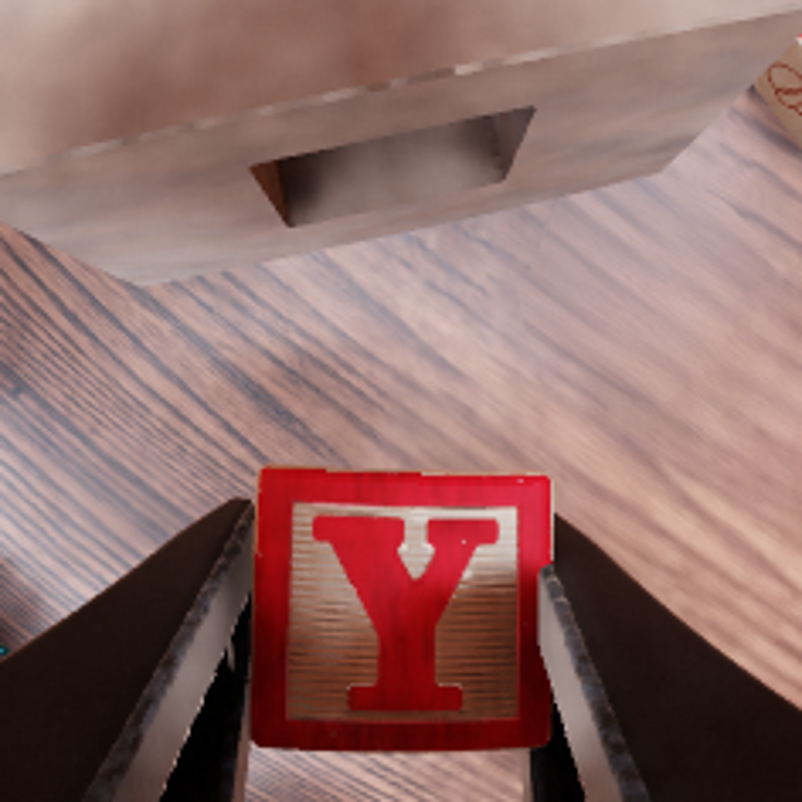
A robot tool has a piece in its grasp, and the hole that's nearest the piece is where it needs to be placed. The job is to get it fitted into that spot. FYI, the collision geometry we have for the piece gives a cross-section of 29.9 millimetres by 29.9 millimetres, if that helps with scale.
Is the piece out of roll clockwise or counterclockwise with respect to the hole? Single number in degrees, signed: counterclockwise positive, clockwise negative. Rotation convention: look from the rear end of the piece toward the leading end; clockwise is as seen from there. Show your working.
Across its leading end, its midline runs from [268, 468] to [523, 475]
Matched to the hole, that would run from [270, 469] to [525, 475]
So it's rolled about 5° clockwise
So: -5

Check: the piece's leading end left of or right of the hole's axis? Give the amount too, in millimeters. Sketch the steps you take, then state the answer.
Leading end at [397, 474], hole at [395, 175]
Gap along the axis ≈ 34.7 mm
Pushed straight in, it lands at [335, 193]
Its miss has a component of 62.9 px left
Scale that way ≈ 8.22 px/mm
Offset = 62.9 / 8.22 = 7.7 mm
So: left, 7.7 mm

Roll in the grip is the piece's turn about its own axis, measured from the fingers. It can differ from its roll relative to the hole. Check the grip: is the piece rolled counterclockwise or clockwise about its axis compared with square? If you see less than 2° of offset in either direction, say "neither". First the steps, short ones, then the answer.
Across its leading end, its midline runs from [268, 468] to [523, 475]
Square in the fingers, that would run from [270, 468] to [525, 475]
So it's rolled about 5° clockwise
So: clockwise

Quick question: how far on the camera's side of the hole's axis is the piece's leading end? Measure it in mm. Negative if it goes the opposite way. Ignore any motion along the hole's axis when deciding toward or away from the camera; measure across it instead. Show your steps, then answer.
Leading end at [397, 474], hole at [395, 175]
Gap along the axis ≈ 34.7 mm
Pushed straight in, it lands at [335, 193]
Its miss has a component of 4.8 px away from the camera
Scale that way ≈ 2.18 px/mm
Offset = 4.8 / 2.18 = 2.2 mm
So: -2.2

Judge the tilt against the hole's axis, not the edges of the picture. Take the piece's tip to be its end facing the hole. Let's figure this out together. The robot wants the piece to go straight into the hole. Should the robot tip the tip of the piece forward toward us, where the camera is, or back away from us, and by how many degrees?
Forward toward us, 8 degrees.

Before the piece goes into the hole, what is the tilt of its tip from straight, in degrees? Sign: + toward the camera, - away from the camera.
-8°

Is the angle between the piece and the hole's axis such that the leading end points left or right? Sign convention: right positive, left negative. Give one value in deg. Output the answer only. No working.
14

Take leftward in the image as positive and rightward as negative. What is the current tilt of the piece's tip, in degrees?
-14°

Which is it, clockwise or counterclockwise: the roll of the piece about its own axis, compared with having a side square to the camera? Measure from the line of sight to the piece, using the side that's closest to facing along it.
clockwise

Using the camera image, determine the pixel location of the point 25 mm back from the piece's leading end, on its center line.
[393, 681]

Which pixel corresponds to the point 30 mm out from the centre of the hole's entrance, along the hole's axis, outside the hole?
[453, 422]

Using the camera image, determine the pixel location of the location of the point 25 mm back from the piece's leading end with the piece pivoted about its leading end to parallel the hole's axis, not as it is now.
[445, 669]
